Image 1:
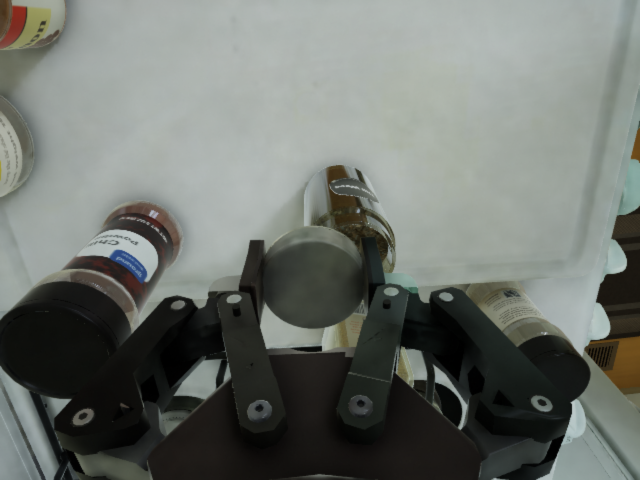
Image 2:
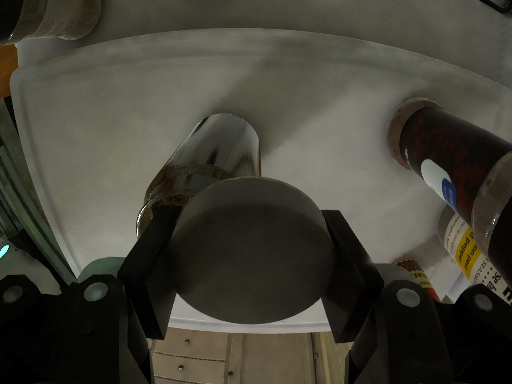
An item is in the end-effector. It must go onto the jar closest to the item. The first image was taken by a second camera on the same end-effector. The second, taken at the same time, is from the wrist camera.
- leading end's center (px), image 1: (313, 270)
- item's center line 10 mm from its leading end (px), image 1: (313, 282)

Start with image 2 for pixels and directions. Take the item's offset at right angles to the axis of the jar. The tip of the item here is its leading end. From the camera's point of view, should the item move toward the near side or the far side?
Toward the far side.

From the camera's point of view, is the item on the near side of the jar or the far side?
The near side.
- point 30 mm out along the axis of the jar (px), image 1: (360, 296)
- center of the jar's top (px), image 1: (352, 261)
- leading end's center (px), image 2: (250, 245)

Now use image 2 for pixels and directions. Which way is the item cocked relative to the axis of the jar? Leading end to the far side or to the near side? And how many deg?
far side, 2 degrees

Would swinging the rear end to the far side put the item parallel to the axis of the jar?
yes

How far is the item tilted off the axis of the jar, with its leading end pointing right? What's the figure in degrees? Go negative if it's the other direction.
-1
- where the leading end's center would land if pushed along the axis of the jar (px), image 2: (251, 240)
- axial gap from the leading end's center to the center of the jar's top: 2 mm
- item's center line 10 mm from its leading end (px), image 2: (251, 269)
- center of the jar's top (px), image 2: (193, 243)
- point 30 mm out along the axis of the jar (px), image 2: (170, 326)
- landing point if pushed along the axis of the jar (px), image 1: (313, 268)
